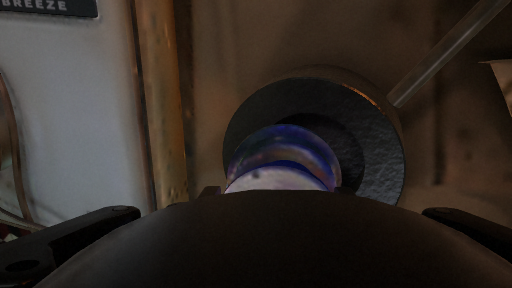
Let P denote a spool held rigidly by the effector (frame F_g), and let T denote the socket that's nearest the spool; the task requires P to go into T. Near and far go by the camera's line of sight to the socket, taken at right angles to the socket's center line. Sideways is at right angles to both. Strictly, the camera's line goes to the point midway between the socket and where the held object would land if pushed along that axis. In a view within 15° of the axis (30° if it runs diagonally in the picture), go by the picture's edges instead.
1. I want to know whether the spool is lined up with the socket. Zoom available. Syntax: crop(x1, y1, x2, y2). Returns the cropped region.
crop(190, 40, 410, 260)
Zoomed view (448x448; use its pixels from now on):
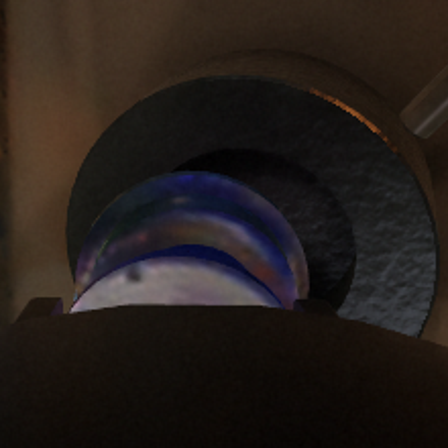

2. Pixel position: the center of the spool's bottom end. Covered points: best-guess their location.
(186, 290)

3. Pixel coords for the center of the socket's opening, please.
(239, 261)

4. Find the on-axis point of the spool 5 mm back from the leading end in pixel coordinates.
(186, 298)

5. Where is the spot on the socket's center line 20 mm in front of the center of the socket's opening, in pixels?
(223, 296)

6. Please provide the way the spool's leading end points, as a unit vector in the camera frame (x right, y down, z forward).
[0.07, -0.26, 0.96]

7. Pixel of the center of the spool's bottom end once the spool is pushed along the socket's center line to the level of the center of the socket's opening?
(203, 259)

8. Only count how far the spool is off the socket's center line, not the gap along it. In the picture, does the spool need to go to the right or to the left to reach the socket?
It needs to go to the right.

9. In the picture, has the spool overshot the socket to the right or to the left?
It has overshot to the left.

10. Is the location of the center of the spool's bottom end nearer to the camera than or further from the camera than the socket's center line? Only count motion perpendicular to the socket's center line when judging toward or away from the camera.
further

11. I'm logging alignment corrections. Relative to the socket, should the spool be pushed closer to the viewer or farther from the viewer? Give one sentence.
It should be pushed closer to the viewer.

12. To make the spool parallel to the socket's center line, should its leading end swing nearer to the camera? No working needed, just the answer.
yes

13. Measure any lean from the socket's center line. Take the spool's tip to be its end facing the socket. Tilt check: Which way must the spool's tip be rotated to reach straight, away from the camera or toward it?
The tip must be rotated 11° toward the camera.
